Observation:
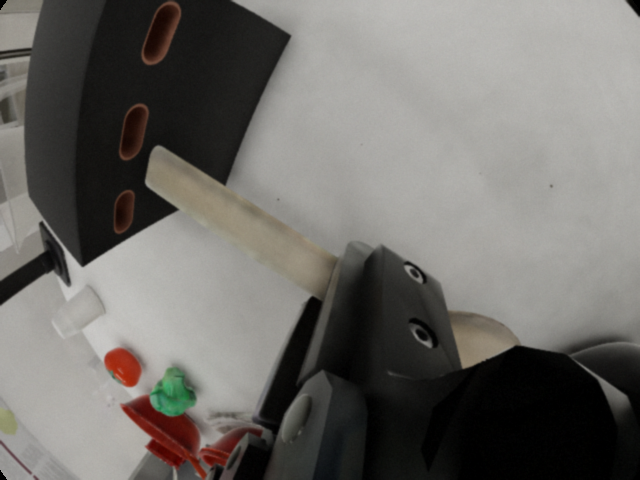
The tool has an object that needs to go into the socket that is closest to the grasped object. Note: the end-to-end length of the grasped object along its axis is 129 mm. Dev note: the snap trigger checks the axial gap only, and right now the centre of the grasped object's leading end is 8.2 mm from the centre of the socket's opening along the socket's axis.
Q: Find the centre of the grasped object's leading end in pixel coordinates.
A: (151, 165)
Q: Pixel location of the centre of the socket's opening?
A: (133, 132)
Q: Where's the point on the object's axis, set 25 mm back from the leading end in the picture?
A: (219, 210)
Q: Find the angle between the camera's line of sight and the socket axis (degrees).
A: 44
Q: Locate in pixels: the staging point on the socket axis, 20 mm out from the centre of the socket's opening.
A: (180, 163)
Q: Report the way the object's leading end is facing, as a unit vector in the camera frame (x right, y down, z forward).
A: [-0.85, -0.53, -0.05]
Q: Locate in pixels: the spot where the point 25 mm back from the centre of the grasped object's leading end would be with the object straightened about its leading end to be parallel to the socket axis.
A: (217, 210)
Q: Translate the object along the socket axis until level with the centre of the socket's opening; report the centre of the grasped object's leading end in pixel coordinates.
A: (135, 153)
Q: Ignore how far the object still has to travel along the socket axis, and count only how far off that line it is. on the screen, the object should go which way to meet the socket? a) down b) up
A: b
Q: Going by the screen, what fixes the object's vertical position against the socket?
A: Bring it higher
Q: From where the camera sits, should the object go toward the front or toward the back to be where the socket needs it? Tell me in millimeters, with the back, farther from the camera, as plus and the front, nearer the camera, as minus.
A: -5.6 mm
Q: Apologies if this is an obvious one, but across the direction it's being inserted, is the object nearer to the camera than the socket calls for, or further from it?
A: further
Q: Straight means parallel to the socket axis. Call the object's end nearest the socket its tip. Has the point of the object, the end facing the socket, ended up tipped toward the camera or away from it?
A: Toward the camera
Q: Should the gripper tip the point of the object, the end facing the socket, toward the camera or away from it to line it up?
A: Away from it
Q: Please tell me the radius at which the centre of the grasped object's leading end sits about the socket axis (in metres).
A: 0.0071
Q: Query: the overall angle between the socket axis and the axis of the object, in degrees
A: 3
